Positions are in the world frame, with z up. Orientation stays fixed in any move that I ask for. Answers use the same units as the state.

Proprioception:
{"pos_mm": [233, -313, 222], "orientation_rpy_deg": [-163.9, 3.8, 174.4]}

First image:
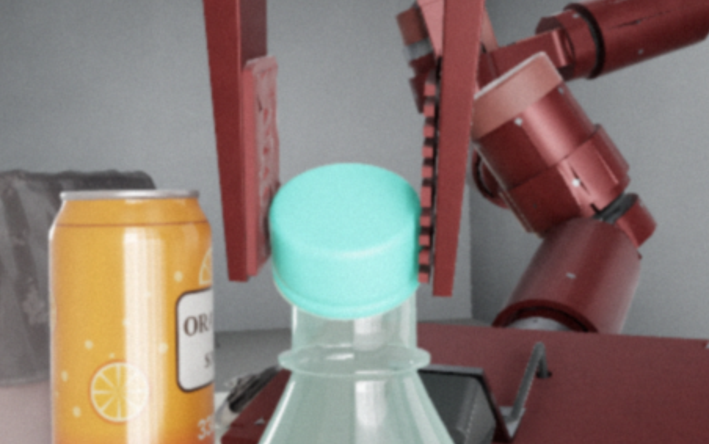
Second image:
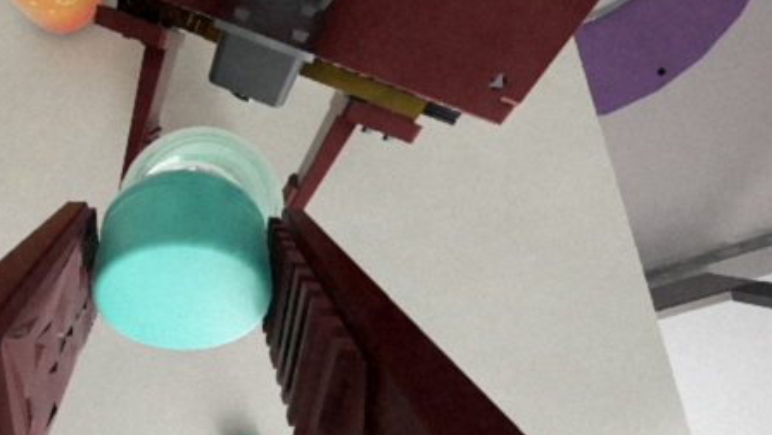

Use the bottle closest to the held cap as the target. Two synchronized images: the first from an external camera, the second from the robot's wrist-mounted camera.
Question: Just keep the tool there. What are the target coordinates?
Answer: [233, -313, 222]
